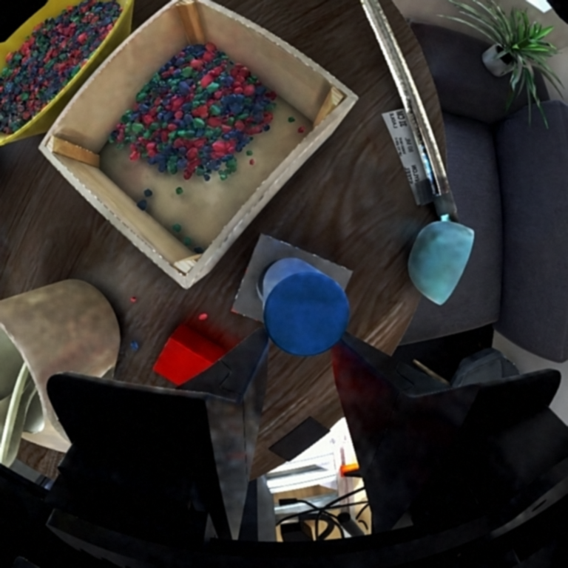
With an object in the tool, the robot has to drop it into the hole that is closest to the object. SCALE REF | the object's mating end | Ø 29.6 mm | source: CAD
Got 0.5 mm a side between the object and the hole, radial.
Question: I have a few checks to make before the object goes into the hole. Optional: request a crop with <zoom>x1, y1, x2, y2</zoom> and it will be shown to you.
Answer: <zoom>240, 230, 360, 350</zoom>
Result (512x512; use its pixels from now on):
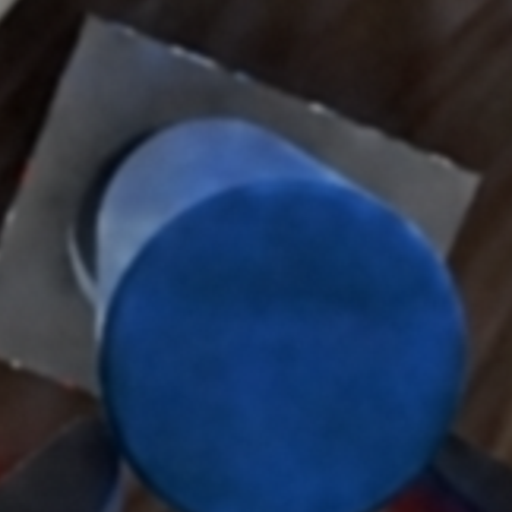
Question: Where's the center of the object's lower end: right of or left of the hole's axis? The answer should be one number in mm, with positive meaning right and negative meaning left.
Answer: +3.0
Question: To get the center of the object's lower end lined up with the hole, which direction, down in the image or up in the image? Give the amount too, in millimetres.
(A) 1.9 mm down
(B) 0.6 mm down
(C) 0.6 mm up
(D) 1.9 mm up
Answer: A
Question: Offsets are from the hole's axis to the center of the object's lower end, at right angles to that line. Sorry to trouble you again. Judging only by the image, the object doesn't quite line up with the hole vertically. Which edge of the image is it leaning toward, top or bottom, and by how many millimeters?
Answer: Top, 1.9 mm
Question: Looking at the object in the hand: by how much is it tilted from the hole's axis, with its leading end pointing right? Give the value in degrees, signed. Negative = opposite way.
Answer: 0
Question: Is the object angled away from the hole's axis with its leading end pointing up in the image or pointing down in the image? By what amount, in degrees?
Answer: Down, 1°
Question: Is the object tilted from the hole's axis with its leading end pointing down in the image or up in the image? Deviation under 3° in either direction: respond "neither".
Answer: neither
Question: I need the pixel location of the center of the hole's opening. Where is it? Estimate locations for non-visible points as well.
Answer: (185, 238)
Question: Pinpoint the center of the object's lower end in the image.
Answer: (214, 235)
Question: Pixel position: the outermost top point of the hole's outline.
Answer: (185, 123)
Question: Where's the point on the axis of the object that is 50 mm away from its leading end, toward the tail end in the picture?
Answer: (272, 334)
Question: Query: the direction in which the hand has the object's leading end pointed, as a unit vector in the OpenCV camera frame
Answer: [-0.07, -0.16, 0.98]
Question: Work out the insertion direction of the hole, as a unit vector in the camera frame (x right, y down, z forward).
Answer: [-0.08, -0.17, 0.98]
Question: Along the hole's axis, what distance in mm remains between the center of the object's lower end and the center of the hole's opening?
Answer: Can't tell exactly when looking along the axis: probably 5 to 22 mm. A look from the side would settle it.
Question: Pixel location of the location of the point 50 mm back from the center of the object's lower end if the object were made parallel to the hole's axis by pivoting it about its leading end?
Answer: (274, 340)
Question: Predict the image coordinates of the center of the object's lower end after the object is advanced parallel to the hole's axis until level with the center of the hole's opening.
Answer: (208, 224)
